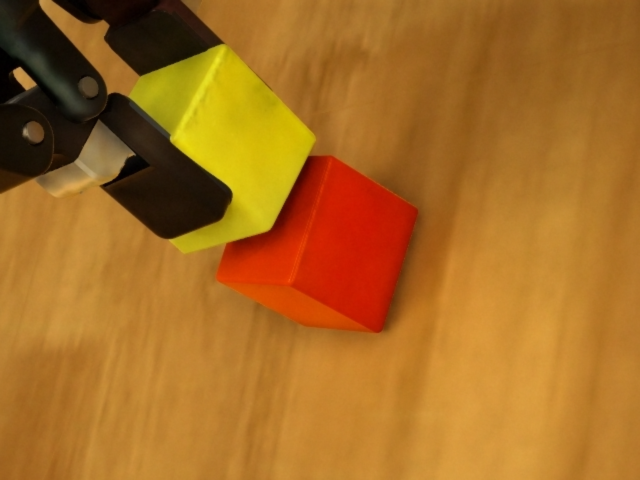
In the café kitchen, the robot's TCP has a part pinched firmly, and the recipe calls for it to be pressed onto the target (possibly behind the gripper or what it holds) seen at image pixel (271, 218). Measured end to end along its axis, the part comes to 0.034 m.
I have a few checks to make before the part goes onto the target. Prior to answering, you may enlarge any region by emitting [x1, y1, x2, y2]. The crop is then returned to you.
[50, 30, 390, 370]
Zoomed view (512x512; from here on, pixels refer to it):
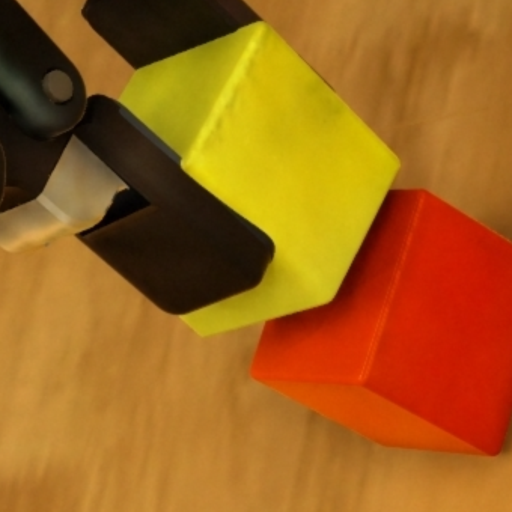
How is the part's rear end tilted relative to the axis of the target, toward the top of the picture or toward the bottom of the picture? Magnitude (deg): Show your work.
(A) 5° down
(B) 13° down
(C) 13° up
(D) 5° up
Leading end at (302, 250)
30 mm back along its center line: (176, 129)
If it were straight, that would be at (160, 170)
The difference has a component of 44.2 px toward the top of the picture
At about 6.72 px/mm, that's 44.2 / 6.72 = 6.6 mm
Its rear end leans asin(6.6 / 30) = 13° that way, so its leading end points toward the bottom of the picture
Final answer: C
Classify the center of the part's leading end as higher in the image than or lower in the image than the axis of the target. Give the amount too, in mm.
Higher, 2.1 mm
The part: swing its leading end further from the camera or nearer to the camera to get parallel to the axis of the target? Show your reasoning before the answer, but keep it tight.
If it were straight, the part would be seen about 53° from end-on
It's seen about 60° from end-on
Its rear end leans 60 - 53 = 7° further from the camera, so its leading end points nearer to the camera
Final answer: Further
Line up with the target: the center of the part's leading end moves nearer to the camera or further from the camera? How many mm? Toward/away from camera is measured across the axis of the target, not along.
Nearer, 2.8 mm
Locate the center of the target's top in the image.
(332, 283)
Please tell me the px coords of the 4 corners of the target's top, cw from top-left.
(306, 188), (425, 186), (361, 385), (242, 376)
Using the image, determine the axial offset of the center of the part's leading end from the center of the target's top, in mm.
6.3 mm
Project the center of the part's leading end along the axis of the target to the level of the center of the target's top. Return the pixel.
(329, 266)
